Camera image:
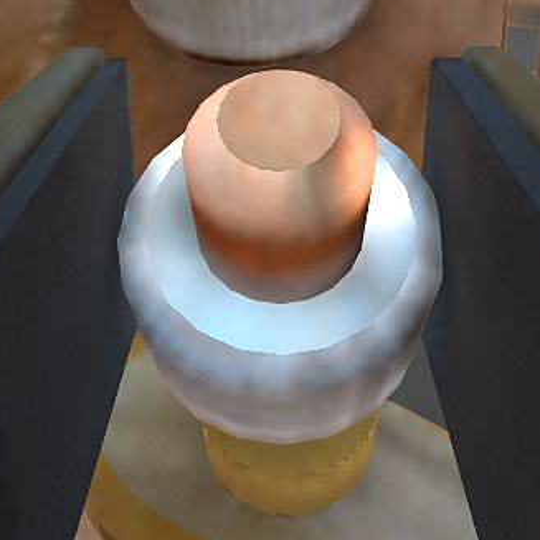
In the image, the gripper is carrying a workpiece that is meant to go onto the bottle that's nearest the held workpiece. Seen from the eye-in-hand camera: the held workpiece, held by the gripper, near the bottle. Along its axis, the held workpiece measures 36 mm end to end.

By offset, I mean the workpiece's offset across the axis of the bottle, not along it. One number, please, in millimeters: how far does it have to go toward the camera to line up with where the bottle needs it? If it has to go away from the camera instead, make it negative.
-1.7 mm

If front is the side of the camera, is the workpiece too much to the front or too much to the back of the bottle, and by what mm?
Too much to the front, 1.7 mm.

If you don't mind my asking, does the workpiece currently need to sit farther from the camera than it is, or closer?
farther

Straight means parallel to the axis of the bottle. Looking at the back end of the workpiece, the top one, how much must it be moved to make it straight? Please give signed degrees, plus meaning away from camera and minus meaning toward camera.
+9°

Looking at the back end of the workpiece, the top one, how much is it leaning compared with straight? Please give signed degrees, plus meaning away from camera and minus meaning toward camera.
-9°
